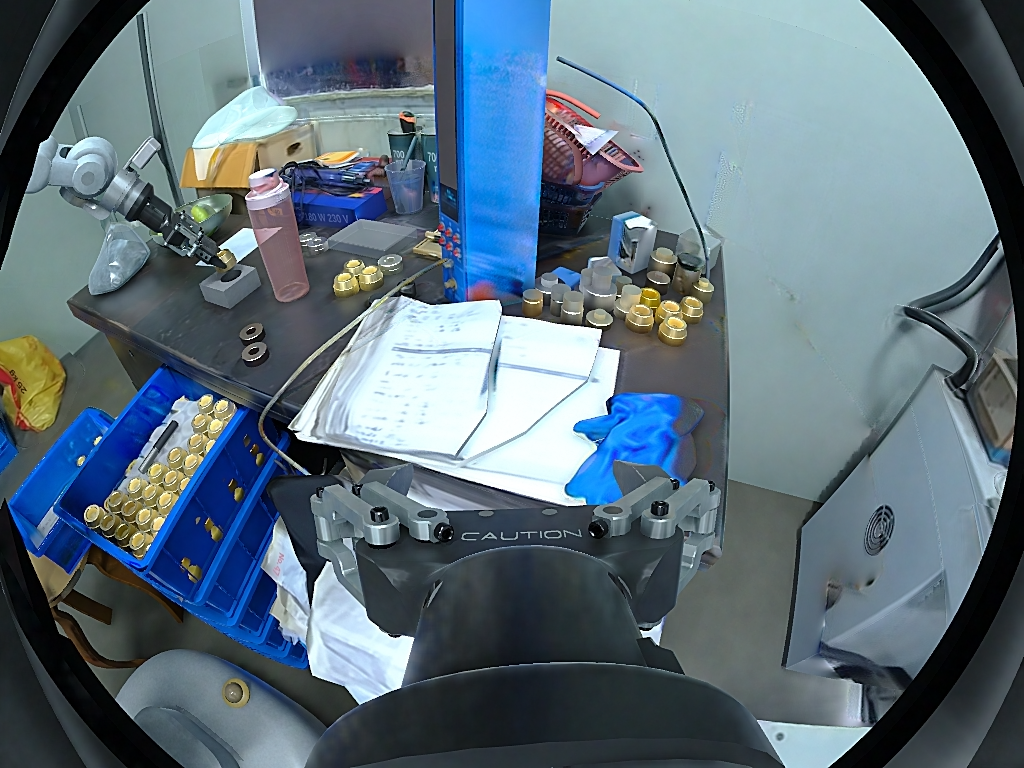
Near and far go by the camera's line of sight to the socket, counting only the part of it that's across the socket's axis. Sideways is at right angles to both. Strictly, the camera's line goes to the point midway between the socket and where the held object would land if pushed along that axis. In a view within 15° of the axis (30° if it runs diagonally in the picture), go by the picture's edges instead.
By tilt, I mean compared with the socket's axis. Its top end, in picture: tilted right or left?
left
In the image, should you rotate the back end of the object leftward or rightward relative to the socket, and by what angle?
Rightward, 9°
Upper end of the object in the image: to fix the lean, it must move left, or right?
right
